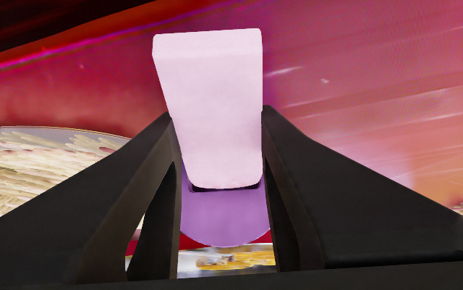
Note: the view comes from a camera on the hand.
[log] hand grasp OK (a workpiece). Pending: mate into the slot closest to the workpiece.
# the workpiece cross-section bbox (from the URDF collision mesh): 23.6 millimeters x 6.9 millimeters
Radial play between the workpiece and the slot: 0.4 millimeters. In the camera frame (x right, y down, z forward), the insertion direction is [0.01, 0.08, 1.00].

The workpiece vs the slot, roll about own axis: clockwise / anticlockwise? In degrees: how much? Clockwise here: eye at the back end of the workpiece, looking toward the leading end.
1 deg clockwise
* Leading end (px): (226, 180)
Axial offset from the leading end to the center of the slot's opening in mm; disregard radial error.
Can't tell exactly when looking along the axis: probably 0 to 16 mm. A look from the side would settle it.
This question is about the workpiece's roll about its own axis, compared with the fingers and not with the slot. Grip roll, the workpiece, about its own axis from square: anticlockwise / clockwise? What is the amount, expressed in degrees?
1 deg clockwise
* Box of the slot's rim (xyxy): [187, 165, 261, 193]
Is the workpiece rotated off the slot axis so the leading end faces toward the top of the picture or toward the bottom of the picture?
Down
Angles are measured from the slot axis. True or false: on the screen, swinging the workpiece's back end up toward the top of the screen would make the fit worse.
True
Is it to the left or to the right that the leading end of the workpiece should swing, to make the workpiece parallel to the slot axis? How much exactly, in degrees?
3 deg left
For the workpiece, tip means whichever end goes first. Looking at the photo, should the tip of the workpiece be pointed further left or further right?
It should be pointed further left.
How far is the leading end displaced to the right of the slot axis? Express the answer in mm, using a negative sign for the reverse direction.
1
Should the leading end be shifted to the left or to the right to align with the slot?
Left
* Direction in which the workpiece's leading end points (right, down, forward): [0.06, 0.51, 0.86]
